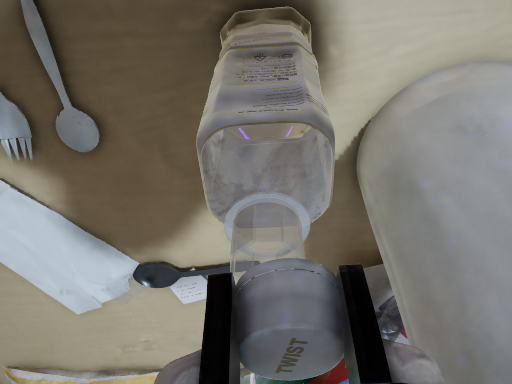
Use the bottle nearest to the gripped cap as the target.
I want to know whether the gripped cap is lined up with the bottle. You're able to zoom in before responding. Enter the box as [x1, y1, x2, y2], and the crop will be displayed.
[190, 174, 400, 384]
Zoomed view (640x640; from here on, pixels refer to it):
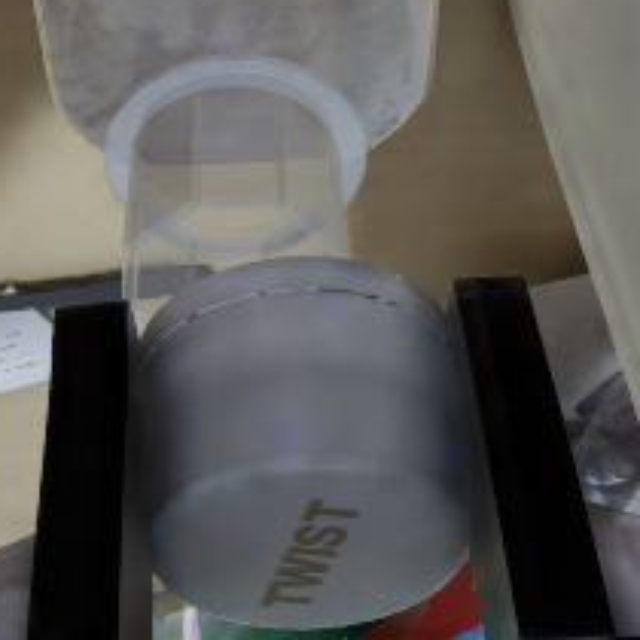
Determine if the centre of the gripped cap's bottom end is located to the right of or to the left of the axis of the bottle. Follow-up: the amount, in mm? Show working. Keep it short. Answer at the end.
Leading end at (295, 357), bottle at (233, 283)
Gap along the axis ≈ 13.8 mm
Pushed straight on, it lands at (290, 258)
Its miss has a component of 57.6 px right
Scale that way ≈ 9.0 px/mm
Offset = 57.6 / 9.0 = 6.4 mm
Final answer: right, 6.4 mm
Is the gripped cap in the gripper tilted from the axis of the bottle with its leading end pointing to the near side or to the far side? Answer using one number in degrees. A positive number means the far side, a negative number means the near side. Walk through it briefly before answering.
Leading end at (295, 357)
20 mm back along its center line: (309, 541)
If it were straight, that would be at (302, 533)
The difference has a component of 7.9 px to the far side
At about 6.31 px/mm, that's 7.9 / 6.31 = 1.3 mm
Its back end leans asin(1.3 / 20) = 4° that way, so its leading end points to the near side
Final answer: -4
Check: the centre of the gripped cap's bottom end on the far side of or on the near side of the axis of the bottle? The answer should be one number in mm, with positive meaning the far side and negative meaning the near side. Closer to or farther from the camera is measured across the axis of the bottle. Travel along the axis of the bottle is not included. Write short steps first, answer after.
Leading end at (295, 357), bottle at (233, 283)
Gap along the axis ≈ 13.8 mm
Pushed straight on, it lands at (290, 258)
Its miss has a component of 24.4 px to the near side
Scale that way ≈ 6.23 px/mm
Offset = 24.4 / 6.23 = 3.9 mm
Final answer: -3.9
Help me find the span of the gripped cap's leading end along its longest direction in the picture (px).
315 px
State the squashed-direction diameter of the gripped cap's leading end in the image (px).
188 px
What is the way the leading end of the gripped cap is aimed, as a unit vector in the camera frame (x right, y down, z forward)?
[-0.01, -0.66, 0.75]
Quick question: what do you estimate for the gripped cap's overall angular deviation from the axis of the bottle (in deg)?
4°
